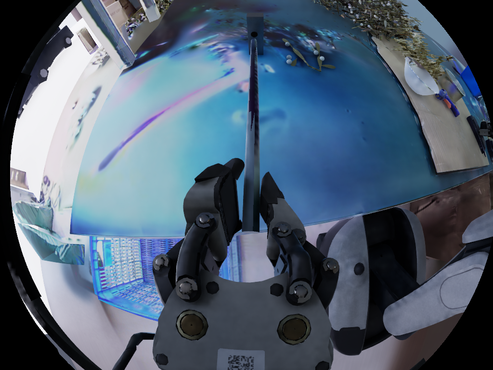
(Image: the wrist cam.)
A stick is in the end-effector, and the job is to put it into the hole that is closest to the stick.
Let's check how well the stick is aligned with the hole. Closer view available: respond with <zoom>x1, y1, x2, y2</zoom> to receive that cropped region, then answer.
<zoom>190, 0, 290, 100</zoom>
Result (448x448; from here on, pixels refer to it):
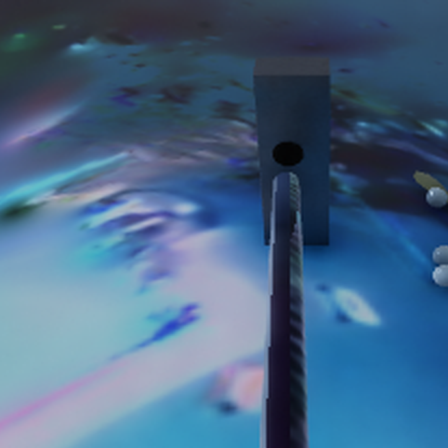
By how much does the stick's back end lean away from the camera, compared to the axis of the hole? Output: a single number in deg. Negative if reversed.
-10
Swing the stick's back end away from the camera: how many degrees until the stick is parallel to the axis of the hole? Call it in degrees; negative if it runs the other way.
10
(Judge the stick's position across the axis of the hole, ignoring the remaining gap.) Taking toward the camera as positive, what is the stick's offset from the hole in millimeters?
-7.6 mm
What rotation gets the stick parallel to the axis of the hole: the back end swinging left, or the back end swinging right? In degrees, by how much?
left, 1°
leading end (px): (286, 183)
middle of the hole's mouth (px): (288, 154)
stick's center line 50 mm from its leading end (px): (286, 226)
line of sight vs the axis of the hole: 27°
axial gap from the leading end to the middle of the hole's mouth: 13.5 mm
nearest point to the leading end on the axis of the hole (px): (287, 168)
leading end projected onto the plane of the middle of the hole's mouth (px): (287, 168)
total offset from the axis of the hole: 7.6 mm
